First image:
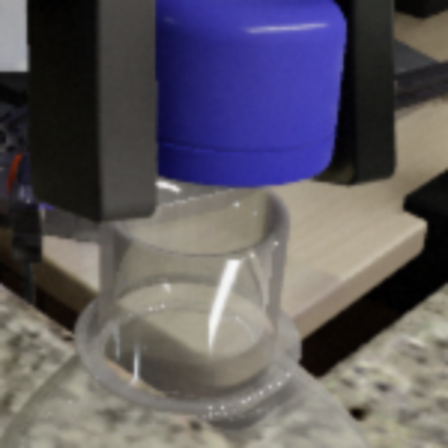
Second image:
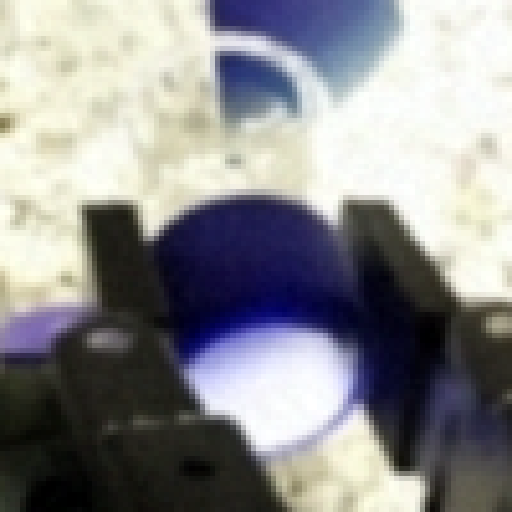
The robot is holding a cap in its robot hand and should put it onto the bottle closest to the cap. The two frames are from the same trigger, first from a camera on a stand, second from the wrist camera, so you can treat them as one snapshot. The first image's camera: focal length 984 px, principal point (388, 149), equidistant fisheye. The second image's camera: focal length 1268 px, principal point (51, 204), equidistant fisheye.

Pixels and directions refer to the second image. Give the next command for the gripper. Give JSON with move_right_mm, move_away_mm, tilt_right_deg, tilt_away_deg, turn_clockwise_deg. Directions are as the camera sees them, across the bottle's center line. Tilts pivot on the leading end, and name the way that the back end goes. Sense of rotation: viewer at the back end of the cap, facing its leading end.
{"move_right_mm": -0.1, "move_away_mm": -2.2, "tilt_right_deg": -5, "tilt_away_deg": 4, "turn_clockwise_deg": 0}
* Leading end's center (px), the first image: (213, 143)
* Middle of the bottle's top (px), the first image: (195, 210)
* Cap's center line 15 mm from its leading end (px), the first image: (226, 26)
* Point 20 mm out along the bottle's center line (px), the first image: (206, 68)
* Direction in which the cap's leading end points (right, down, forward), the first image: [-0.16, 0.94, 0.31]
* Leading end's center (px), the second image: (240, 284)
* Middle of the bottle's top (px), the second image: (232, 217)
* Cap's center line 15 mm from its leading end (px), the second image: (258, 362)
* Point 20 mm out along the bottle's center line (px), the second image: (242, 324)
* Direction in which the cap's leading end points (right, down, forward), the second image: [-0.04, -0.59, 0.80]
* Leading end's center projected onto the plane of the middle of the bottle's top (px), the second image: (234, 229)
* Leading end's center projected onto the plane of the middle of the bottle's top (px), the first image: (207, 217)
